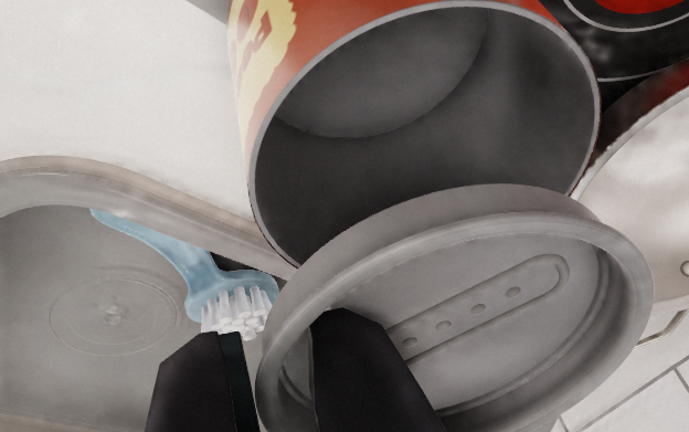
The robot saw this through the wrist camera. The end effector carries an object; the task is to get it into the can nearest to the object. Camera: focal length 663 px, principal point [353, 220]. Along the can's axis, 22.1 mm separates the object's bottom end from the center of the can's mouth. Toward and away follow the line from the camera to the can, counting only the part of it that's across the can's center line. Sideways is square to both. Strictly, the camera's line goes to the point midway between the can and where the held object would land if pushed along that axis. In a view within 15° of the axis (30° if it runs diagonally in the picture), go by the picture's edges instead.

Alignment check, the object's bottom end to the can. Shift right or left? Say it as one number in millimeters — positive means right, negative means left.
8.3

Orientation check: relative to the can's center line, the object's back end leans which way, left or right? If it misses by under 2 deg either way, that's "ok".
ok

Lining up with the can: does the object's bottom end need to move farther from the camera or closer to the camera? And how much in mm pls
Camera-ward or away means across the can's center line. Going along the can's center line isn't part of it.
Closer, 12.3 mm

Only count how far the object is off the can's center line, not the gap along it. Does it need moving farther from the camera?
No.

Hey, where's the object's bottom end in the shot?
[440, 318]

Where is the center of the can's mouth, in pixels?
[429, 171]

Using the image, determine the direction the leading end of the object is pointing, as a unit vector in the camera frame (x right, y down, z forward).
[-0.22, -0.68, 0.70]

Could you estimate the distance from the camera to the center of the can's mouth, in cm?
12.1 cm

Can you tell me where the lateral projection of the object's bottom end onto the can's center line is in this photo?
[470, 259]

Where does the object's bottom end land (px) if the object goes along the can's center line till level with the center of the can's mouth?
[406, 230]

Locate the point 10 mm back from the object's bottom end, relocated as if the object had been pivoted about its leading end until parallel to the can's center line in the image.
[459, 367]

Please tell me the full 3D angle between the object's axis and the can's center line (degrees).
1 deg

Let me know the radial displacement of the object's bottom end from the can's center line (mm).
14.8 mm
